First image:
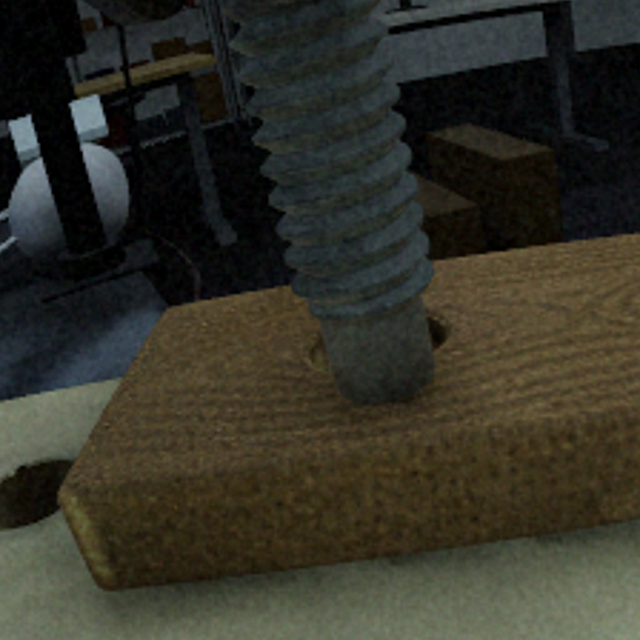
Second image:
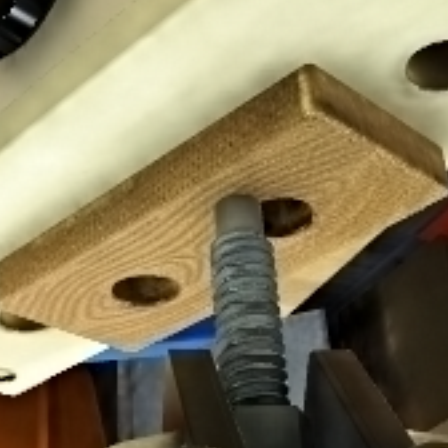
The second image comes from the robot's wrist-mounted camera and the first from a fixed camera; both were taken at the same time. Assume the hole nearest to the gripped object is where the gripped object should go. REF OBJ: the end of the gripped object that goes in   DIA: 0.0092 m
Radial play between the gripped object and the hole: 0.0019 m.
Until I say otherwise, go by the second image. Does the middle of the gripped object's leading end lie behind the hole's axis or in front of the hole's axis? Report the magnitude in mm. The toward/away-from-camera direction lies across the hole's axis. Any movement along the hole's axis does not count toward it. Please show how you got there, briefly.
The second image: leading end at (237,205), hole at (278,218)
The first image: leading end at (386,380), hole at (376,338)
Let g be the gap along the axis, d the offset away from the second image's camera, and s the offset to the right in the second image
s ≈ -7.1 mm
In the second image it looks -3.2 mm out along the axis: 0.86 g + 0.51 d + 0.01 s = -3.2
In the first image it looks 0.2 mm across the axis (right is positive): 0.71 d - 0.7 s = 0.2
Solving: g = 0.3 mm, d = -6.7 mm
Final answer: In front, 6.7 mm
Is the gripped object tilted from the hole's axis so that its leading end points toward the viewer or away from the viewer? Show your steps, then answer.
Leading end at (237,205)
30 mm back along its center line: (251,357)
If it were straight, that would be at (252,360)
The difference has a component of 3.4 px toward the viewer
At about 2.38 px/mm, that's 3.4 / 2.38 = 1.4 mm
Its back end leans asin(1.4 / 30) = 3° that way, so its leading end points away from the viewer
Final answer: Away
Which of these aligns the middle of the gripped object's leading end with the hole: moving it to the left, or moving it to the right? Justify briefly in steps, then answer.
Leading end at (237,205), hole at (278,218)
Gap along the axis ≈ 0.4 mm
Pushed straight in, it lands at (236,203)
Its miss has a component of 39.3 px to the left
Scale that way ≈ 5.53 px/mm
Offset = 39.3 / 5.53 = 7.1 mm
Final answer: Right
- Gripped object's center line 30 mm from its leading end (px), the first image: (305,19)
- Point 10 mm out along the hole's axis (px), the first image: (356,238)
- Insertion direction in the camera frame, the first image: [0.14, 0.85, 0.50]
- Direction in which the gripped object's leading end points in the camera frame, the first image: [0.16, 0.83, 0.54]
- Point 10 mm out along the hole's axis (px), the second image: (283,266)
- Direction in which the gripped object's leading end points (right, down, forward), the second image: [-0.02, -0.81, 0.58]
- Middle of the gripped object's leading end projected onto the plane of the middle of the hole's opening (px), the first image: (387,384)
